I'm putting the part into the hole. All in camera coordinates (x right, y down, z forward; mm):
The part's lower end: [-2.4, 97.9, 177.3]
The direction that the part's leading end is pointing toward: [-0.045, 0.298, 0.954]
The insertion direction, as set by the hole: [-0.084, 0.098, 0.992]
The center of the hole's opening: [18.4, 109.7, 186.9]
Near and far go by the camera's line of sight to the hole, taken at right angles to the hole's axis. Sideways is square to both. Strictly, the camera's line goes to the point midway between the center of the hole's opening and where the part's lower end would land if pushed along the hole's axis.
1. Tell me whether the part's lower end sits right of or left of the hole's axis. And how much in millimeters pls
Left, 17.9 mm
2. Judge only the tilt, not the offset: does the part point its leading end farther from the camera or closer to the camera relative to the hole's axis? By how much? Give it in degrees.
Farther, 12°
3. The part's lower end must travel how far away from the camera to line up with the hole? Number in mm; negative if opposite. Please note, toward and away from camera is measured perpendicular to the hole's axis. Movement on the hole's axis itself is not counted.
16.3
